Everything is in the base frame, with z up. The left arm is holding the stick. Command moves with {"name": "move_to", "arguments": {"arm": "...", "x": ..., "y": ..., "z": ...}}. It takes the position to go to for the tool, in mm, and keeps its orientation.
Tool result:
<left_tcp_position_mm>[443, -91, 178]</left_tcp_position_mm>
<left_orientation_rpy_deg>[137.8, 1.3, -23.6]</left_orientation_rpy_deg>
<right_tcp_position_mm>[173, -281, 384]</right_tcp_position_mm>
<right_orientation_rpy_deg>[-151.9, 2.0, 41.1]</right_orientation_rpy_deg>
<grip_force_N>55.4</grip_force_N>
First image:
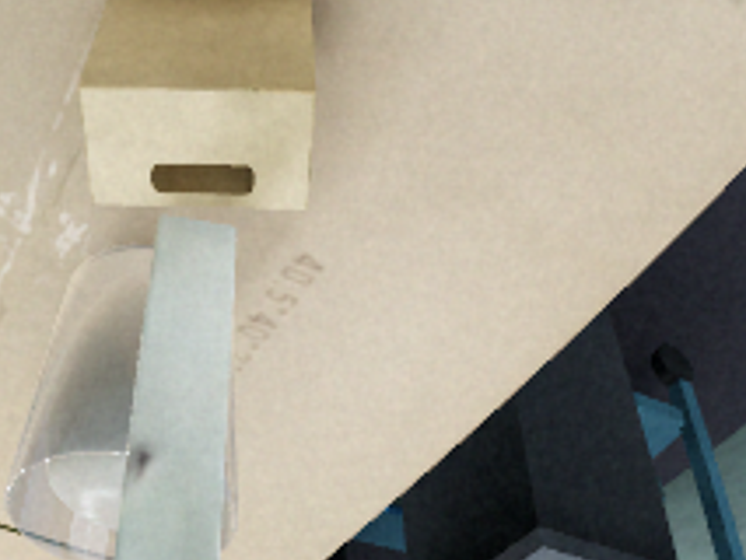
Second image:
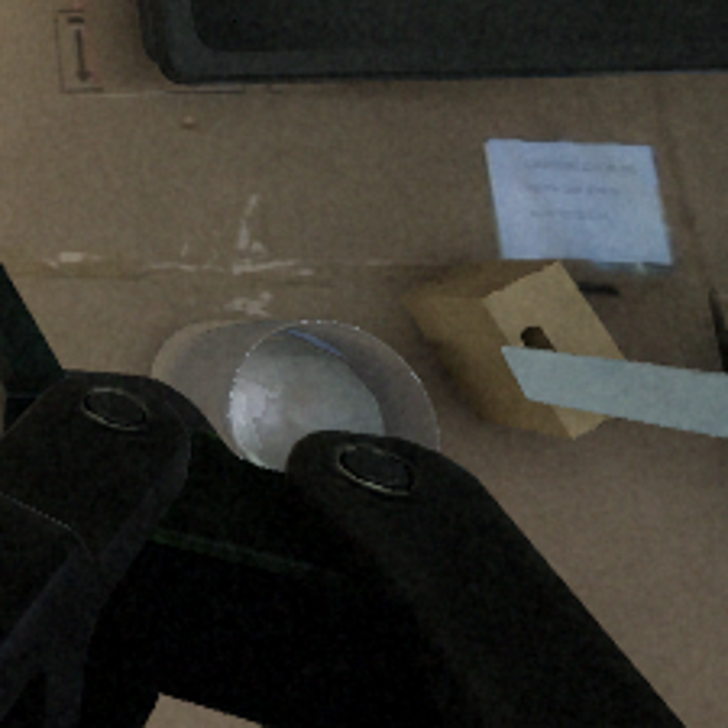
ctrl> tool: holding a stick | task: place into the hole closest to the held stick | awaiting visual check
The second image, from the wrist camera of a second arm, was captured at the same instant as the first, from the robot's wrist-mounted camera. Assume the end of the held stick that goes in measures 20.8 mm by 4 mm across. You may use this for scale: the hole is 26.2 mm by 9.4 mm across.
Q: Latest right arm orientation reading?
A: [-151.9, 2.0, 41.1]
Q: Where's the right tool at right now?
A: [173, -281, 384]
